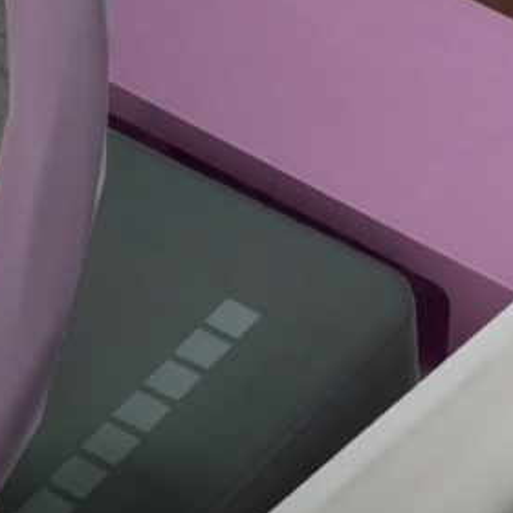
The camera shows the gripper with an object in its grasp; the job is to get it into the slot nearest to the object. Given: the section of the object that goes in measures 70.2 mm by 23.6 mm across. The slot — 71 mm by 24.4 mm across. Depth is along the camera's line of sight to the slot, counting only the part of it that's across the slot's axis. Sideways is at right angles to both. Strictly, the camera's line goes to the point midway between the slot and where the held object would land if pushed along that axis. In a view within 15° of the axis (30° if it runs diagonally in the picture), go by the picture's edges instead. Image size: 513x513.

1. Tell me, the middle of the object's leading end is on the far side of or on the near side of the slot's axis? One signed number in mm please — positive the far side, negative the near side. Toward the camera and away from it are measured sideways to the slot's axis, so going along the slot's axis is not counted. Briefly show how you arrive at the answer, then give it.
Leading end at (254, 242), slot at (261, 252)
Gap along the axis ≈ 1.7 mm
Pushed straight in, it lands at (261, 236)
Its miss has a component of 10.3 px to the near side
Scale that way ≈ 3.92 px/mm
Offset = 10.3 / 3.92 = 2.6 mm
Final answer: -2.6

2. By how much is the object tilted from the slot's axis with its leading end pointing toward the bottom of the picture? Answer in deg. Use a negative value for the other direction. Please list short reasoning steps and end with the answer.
Leading end at (254, 242)
50 mm back along its center line: (37, 450)
If it were straight, that would be at (30, 418)
The difference has a component of 28.9 px toward the bottom of the picture
At about 7.03 px/mm, that's 28.9 / 7.03 = 4.1 mm
Its rear end leans asin(4.1 / 50) = 5° that way, so its leading end points toward the top of the picture
Final answer: -5

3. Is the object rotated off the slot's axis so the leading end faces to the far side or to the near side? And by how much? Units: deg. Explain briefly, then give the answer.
Leading end at (254, 242)
50 mm back along its center line: (37, 450)
If it were straight, that would be at (30, 418)
The difference has a component of 16.7 px to the far side
At about 3.74 px/mm, that's 16.7 / 3.74 = 4.5 mm
Its rear end leans asin(4.5 / 50) = 5° that way, so its leading end points to the near side
Final answer: Near side, 5°

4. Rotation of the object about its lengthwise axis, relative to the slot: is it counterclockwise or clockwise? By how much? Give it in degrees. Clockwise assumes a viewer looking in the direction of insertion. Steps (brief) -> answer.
Across its leading end, its midline runs from (98, 164) to (419, 324)
Matched to the slot, that would run from (97, 161) to (419, 327)
So it's rolled about 1° counterclockwise
Final answer: Counterclockwise, 1°

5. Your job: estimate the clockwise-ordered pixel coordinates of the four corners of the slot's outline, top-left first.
(84, 97), (451, 290), (442, 411), (86, 217)

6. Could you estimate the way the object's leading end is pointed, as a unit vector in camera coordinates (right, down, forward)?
[0.55, -0.57, 0.61]

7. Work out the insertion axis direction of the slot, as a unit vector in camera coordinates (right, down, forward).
[0.55, -0.48, 0.68]

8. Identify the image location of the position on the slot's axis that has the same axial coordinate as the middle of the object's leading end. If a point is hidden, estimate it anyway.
(254, 258)

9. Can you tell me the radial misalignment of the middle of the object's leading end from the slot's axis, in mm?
3.2 mm
